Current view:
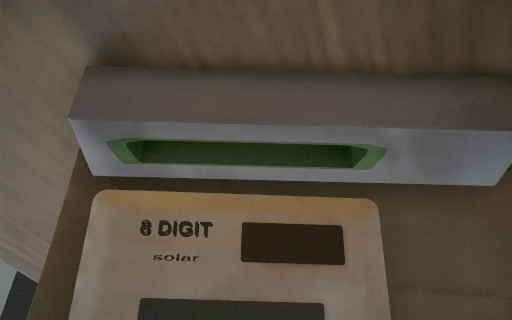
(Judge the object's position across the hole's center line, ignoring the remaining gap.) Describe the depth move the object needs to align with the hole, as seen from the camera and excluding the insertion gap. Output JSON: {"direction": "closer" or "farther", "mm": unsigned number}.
{"direction": "farther", "mm": 10.4}

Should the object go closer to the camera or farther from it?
Farther

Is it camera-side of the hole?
Yes.

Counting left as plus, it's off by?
1.8 mm

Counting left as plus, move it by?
-1.8 mm

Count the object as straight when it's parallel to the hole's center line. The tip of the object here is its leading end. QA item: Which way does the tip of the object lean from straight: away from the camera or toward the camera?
The tip leans 9° toward the camera.
